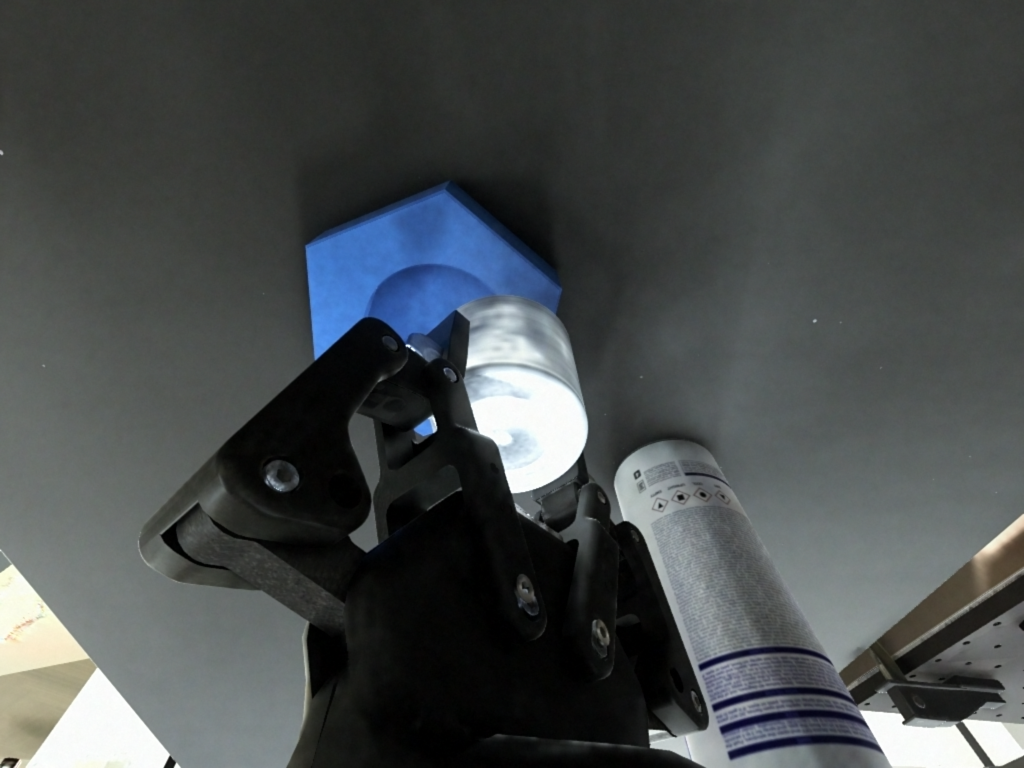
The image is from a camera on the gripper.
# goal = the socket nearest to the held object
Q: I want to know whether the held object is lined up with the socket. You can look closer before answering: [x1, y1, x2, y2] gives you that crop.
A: [310, 110, 730, 530]
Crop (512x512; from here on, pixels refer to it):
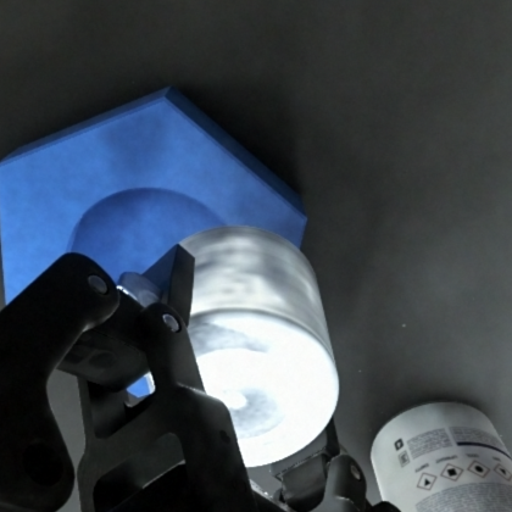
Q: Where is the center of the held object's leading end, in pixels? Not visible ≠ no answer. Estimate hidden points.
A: (228, 302)
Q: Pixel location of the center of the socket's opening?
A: (148, 273)
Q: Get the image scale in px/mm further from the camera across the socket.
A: 2.5
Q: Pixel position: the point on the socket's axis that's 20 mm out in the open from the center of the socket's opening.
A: (139, 301)
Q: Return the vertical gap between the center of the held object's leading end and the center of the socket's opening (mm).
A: 5
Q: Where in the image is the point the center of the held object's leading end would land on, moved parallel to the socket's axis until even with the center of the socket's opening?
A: (228, 295)
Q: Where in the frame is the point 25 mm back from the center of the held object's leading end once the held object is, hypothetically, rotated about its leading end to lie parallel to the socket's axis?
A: (226, 342)
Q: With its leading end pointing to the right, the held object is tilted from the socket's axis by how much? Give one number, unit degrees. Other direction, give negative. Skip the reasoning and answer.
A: -1
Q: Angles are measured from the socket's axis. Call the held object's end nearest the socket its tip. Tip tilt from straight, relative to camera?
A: 3° toward the camera.
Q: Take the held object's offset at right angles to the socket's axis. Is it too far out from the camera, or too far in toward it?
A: Too far out from the camera, 3 mm.
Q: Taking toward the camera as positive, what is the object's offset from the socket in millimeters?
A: -3 mm
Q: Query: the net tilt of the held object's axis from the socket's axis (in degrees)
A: 3
